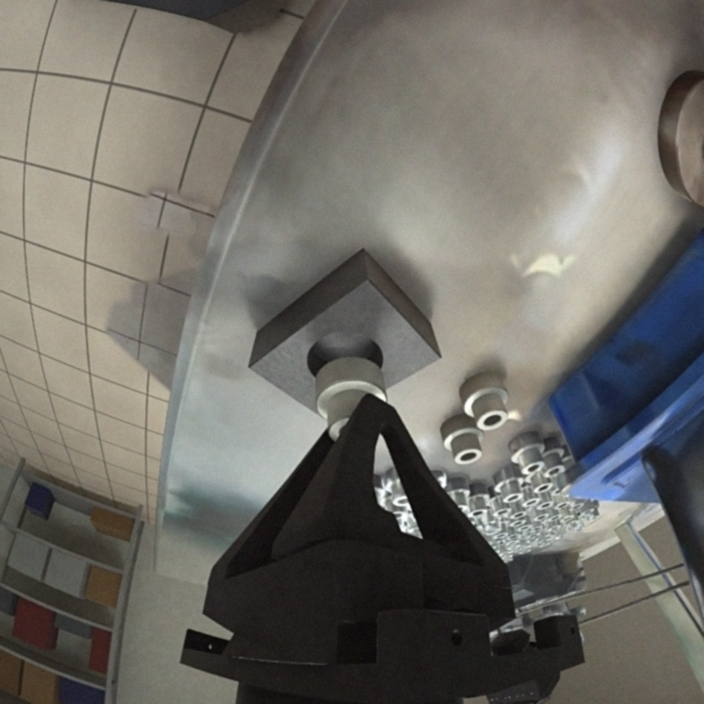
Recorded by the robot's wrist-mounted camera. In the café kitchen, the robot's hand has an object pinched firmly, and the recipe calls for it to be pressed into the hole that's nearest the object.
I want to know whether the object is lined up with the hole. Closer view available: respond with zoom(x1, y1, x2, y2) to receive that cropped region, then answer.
zoom(270, 290, 440, 460)
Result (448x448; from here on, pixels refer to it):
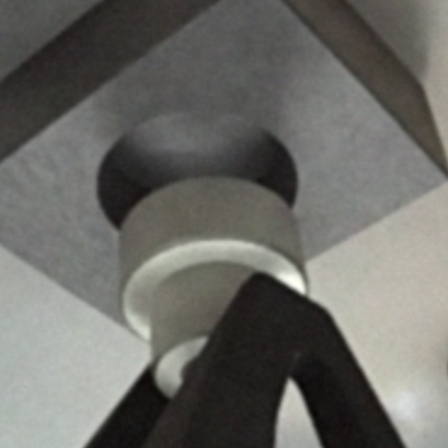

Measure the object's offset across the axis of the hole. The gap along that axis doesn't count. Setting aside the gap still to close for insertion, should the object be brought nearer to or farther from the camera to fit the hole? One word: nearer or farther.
nearer
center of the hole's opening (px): (197, 189)
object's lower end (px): (209, 243)
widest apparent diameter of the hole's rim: 203 px
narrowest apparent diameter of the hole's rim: 146 px
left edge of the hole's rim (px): (96, 193)
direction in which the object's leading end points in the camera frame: [-0.07, -0.67, 0.74]
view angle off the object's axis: 47°

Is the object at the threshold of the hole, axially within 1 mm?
no
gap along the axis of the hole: 10.3 mm
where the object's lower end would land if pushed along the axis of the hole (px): (207, 198)
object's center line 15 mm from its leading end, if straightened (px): (212, 315)
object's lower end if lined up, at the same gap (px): (198, 233)
